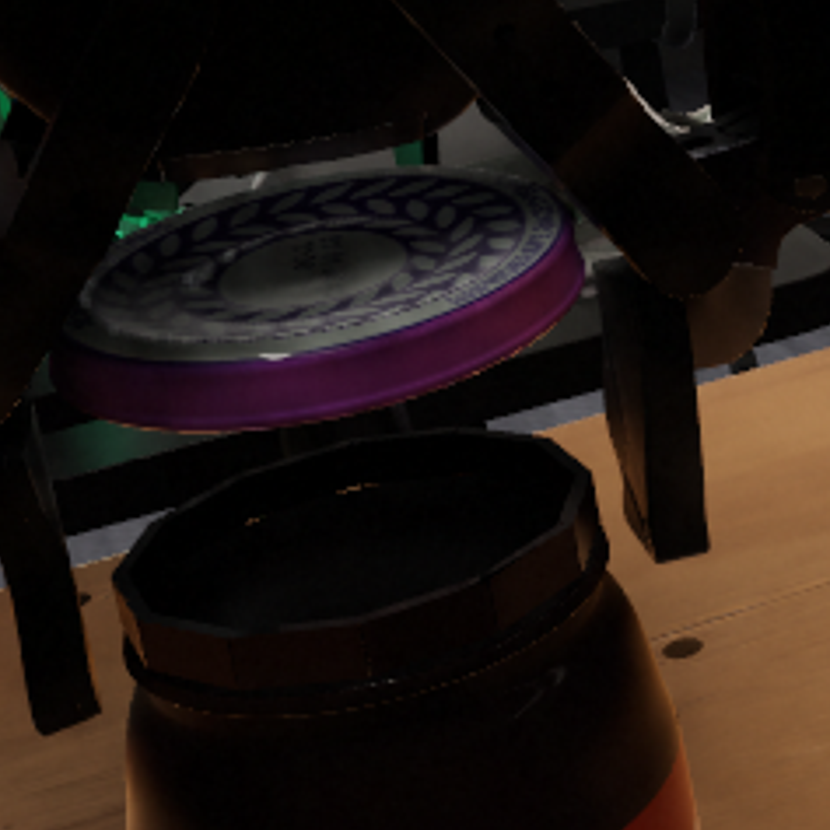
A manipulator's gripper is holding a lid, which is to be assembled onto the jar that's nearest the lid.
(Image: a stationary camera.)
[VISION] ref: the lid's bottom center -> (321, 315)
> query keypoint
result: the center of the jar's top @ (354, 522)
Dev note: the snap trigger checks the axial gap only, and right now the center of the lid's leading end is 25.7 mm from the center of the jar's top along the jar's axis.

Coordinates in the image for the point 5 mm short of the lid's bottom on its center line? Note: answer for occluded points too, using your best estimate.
(314, 278)
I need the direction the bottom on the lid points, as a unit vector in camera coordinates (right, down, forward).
[0.13, 0.95, 0.27]
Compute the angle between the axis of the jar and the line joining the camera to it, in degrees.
68°
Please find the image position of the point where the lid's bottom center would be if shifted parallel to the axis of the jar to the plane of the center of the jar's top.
(360, 504)
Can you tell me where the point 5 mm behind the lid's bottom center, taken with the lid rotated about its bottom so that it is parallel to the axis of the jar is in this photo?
(313, 277)
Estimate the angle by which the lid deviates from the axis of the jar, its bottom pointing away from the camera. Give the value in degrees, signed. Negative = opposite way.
+3
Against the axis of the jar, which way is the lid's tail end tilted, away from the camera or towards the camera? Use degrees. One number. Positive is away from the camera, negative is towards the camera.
-3
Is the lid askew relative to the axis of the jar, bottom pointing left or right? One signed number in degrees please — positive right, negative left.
-1
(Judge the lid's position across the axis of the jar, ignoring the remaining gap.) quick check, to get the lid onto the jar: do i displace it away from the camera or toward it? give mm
toward the camera, 5.3 mm
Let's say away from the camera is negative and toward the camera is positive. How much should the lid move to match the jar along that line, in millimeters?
+5.3 mm
